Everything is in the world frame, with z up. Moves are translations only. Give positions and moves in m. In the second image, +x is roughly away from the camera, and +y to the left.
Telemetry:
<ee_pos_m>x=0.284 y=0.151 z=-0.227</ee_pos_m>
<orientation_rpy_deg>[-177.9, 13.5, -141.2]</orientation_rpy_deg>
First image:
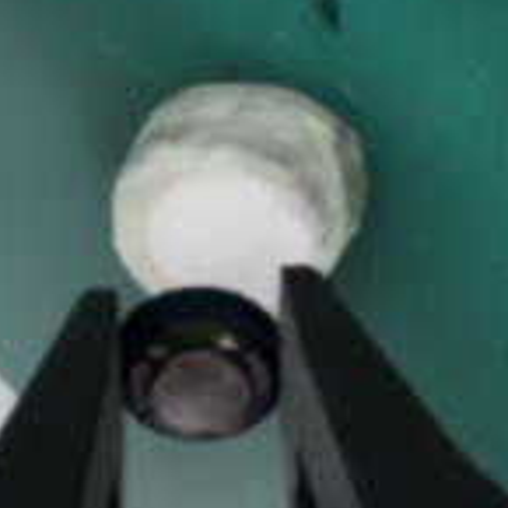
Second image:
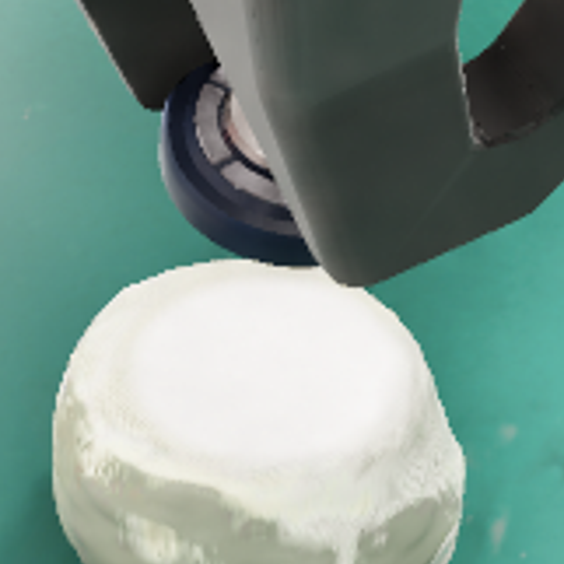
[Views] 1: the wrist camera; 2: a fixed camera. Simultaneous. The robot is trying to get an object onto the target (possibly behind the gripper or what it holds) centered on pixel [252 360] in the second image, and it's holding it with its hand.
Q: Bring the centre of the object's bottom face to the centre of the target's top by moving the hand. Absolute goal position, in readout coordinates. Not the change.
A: x=0.284 y=0.153 z=-0.244
